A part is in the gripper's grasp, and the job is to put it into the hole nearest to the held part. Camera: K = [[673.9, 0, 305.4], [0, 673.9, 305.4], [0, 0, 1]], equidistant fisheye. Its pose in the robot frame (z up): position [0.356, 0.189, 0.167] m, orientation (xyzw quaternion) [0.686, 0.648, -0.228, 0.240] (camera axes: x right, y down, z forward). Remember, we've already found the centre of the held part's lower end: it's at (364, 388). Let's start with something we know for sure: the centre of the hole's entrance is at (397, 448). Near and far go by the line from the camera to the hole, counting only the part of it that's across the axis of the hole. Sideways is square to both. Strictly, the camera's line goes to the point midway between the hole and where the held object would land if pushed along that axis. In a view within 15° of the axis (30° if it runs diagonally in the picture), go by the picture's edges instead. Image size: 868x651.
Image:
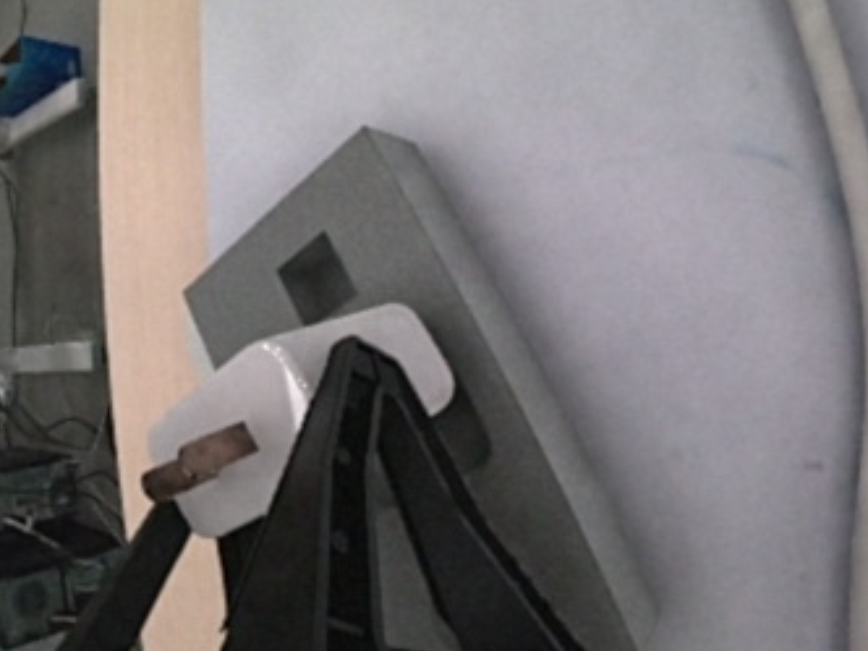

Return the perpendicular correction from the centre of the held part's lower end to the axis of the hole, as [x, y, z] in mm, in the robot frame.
[15.6, 4.9, 0.0]
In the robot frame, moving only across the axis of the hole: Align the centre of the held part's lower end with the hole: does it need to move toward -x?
no
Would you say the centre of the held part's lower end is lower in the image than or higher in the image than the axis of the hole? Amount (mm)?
16.3 mm higher
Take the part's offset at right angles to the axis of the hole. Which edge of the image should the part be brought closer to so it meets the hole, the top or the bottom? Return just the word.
bottom
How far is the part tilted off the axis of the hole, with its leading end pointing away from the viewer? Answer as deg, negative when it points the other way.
0
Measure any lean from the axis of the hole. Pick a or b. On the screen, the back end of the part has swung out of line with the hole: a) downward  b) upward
a
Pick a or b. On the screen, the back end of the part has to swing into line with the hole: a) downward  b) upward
b
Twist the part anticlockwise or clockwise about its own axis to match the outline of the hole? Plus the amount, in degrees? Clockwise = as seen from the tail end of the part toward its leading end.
1° clockwise
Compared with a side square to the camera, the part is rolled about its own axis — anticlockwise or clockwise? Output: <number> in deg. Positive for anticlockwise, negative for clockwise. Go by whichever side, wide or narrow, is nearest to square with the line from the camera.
6
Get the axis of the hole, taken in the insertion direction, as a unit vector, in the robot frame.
[0.00, 0.00, -1.00]
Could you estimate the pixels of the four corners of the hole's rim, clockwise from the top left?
(308, 436), (446, 352), (501, 460), (352, 529)
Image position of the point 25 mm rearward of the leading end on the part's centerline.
(304, 416)
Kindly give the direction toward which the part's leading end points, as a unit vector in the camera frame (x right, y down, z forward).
[0.59, -0.14, 0.80]
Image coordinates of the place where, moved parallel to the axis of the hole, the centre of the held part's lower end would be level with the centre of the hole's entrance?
(377, 385)
